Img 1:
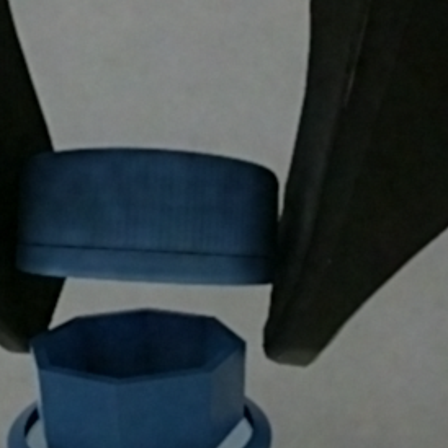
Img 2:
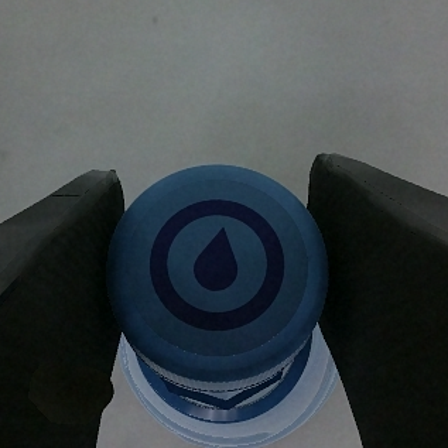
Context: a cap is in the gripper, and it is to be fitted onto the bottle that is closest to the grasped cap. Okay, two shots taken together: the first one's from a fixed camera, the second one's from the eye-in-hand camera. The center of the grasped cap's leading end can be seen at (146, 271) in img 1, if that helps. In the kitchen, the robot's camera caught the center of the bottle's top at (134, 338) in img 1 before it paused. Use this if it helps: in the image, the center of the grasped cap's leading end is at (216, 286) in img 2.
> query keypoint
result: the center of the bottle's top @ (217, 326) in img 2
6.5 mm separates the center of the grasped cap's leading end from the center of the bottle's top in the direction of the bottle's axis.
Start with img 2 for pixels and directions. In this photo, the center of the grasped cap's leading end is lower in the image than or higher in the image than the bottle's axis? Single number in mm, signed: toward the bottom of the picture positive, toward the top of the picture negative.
-6.1
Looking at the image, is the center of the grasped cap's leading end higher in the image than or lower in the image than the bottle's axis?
higher
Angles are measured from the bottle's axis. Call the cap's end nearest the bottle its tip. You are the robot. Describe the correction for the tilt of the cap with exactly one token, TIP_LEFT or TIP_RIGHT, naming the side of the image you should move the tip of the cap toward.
TIP_RIGHT
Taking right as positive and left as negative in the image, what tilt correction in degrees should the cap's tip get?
4°
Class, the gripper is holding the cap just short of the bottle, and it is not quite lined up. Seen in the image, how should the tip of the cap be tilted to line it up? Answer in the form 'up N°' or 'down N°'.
up 10°
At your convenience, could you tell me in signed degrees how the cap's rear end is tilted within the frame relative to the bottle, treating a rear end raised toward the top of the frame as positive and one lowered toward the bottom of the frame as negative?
+10°
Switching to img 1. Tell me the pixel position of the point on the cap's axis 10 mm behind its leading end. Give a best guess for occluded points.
(149, 189)
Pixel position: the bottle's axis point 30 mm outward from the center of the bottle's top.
(114, 73)
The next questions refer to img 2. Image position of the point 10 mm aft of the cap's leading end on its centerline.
(217, 268)
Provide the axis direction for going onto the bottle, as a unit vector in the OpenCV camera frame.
[0.07, 0.26, 0.96]
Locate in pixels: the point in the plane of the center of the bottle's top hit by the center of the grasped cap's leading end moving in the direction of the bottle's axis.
(219, 288)
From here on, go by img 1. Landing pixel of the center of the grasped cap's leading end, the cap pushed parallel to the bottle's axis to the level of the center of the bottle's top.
(148, 322)
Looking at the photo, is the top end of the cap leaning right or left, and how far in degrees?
Right, 6°
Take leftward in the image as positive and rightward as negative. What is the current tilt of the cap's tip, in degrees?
6°
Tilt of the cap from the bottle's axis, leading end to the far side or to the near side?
near side
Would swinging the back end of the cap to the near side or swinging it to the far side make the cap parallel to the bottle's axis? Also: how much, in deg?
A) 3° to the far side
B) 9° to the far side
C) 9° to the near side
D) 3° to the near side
C
